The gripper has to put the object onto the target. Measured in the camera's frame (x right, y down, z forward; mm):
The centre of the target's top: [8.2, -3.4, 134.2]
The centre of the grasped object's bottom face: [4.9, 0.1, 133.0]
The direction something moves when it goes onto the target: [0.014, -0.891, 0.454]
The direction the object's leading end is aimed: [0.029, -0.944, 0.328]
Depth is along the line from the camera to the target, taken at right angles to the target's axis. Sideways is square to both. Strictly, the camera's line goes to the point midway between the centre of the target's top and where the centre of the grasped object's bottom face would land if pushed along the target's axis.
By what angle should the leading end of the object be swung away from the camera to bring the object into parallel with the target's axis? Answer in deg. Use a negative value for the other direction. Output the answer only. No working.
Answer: 8
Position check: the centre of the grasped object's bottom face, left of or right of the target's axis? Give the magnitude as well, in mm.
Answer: Left, 3.3 mm
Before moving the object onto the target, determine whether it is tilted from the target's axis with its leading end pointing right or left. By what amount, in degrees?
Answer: Right, 1°
